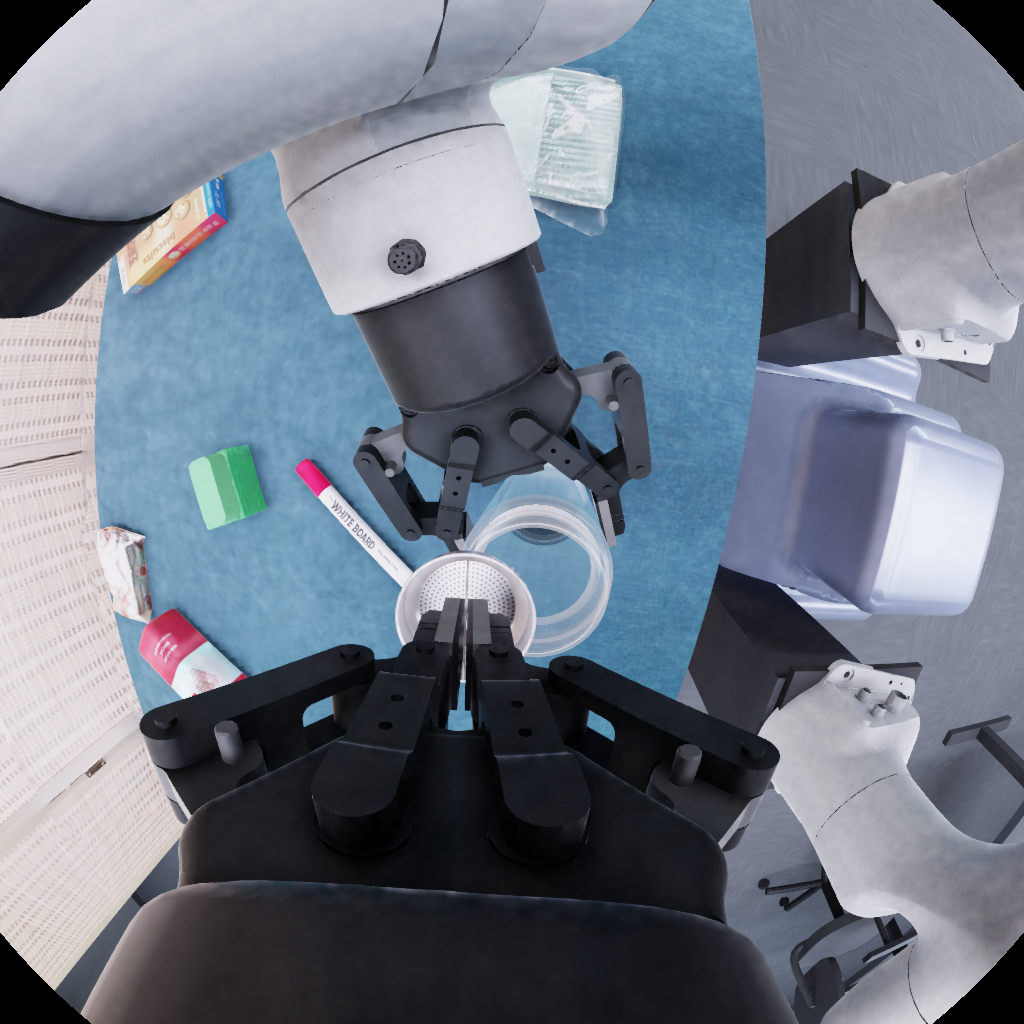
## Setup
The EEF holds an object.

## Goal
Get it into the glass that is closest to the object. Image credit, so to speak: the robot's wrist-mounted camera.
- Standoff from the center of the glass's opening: 12.9 mm
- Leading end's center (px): (466, 607)
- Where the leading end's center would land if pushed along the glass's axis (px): (472, 594)
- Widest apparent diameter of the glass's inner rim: 135 px
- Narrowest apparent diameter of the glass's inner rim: 122 px
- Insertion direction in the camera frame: [0.09, -0.23, 0.97]
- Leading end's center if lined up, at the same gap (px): (531, 606)
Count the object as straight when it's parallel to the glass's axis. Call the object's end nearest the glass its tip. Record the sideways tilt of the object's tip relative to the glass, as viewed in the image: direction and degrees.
Left, 7°
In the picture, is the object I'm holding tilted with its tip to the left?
Yes
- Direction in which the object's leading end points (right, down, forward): [-0.05, -0.16, 0.99]
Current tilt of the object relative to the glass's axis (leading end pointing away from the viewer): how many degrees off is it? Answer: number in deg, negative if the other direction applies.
6
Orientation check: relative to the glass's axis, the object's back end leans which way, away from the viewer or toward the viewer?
Toward
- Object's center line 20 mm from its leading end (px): (464, 627)
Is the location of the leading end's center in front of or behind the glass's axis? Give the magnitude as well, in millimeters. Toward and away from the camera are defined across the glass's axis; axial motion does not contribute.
7.8 mm behind
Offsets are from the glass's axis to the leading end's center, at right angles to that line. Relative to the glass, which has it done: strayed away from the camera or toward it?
away
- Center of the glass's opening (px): (533, 593)
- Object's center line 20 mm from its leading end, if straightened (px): (456, 631)
